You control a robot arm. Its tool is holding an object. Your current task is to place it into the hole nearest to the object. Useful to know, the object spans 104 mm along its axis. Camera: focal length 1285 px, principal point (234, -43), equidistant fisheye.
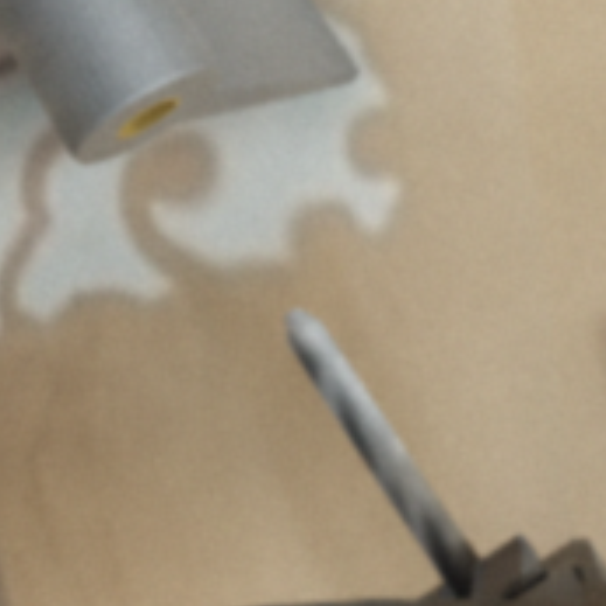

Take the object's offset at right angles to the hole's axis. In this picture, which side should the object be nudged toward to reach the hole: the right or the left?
It should be nudged toward the left.
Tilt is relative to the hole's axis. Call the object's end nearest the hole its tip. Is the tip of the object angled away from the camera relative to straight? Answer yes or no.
yes
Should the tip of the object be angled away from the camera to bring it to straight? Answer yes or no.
no
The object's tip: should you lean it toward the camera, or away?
toward
